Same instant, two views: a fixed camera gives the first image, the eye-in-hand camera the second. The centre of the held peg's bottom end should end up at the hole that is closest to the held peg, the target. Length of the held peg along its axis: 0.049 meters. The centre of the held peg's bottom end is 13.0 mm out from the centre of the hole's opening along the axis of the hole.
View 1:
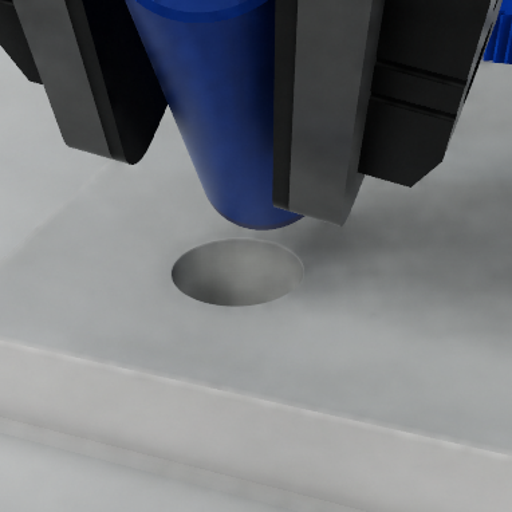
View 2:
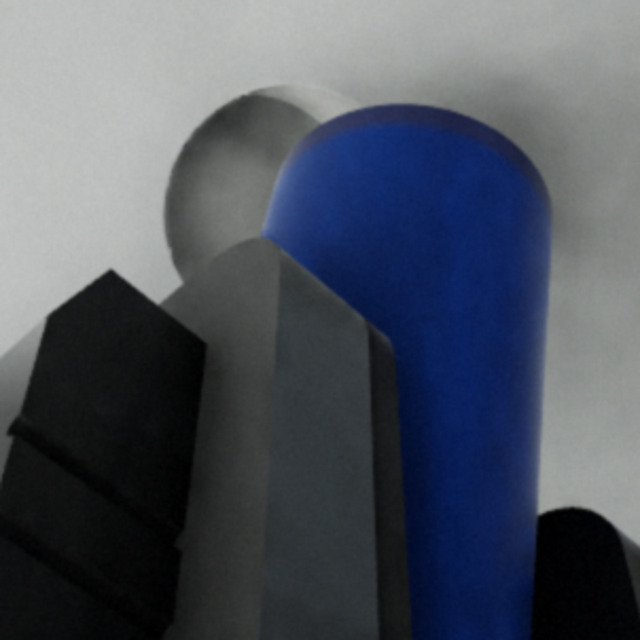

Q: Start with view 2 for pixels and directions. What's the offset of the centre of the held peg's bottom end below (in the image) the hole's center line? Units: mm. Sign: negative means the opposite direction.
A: -1.3

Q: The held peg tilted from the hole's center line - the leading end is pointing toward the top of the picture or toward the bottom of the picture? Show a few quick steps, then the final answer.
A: Leading end at (411, 211)
10 mm back along its center line: (391, 333)
If it were straight, that would be at (474, 220)
The difference has a component of 126.2 px toward the bottom of the picture
At about 19.09 px/mm, that's 126.2 / 19.09 = 6.6 mm
Its back end leans asin(6.6 / 10) = 41° that way, so its leading end points toward the top of the picture
Answer: Up

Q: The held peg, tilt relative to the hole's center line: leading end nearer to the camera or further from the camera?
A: Further

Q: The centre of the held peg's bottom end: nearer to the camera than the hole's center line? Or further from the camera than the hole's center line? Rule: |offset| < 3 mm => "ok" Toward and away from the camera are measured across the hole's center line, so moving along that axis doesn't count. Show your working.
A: View 2: leading end at (411, 211), hole at (291, 213)
View 1: leading end at (267, 165), hole at (237, 270)
Let g be the gap along the axis, d the offset away from view 2's camera, and s the offset downward in view 2
s ≈ -1.3 mm
In view 2 it looks 6.8 mm out along the axis: 0.24 g + 0.97 d + 0.03 s = 6.8
In view 1 it looks 12.3 mm out along the axis: 0.87 g + 0.09 d - 0.49 s = 12.3
Solving: g = 13.0 mm, d = 3.8 mm
Answer: Further
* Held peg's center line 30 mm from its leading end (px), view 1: (239, 40)
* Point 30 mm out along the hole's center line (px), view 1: (238, 22)
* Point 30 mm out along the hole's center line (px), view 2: (447, 242)
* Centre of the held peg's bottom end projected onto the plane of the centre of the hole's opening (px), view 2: (349, 203)
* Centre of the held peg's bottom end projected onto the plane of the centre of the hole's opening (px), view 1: (264, 261)
